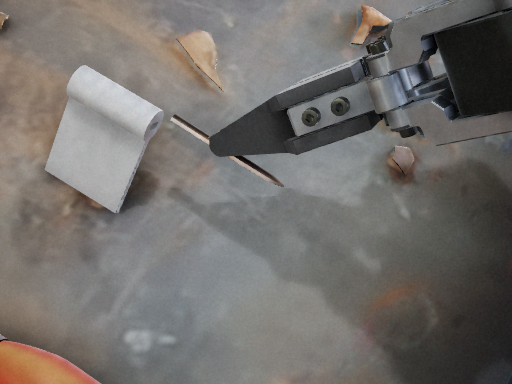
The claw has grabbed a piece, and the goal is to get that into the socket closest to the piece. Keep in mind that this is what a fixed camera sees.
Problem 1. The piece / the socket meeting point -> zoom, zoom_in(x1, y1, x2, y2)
zoom_in(130, 60, 230, 160)
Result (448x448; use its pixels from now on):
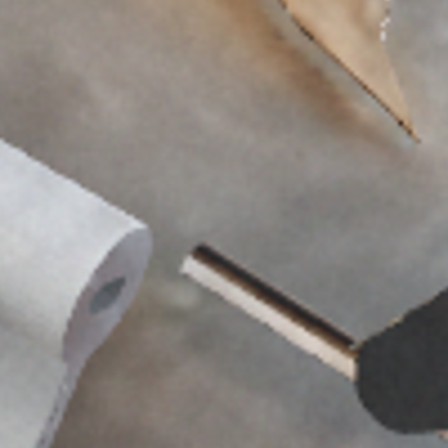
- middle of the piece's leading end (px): (192, 255)
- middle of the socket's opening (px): (106, 296)
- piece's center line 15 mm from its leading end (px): (351, 355)
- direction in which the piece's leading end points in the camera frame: [-0.84, -0.53, 0.15]

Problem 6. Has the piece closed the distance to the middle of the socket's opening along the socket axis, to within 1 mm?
no
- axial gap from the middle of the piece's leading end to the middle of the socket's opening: 4.3 mm
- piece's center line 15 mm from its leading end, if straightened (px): (354, 350)
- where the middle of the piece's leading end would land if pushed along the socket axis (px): (146, 228)

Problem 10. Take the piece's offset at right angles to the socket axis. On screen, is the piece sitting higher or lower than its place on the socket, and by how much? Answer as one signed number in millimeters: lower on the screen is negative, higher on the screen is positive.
+6.1 mm

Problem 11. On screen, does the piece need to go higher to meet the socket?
No

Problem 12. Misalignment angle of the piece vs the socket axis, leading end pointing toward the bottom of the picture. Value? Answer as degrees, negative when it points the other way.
-2
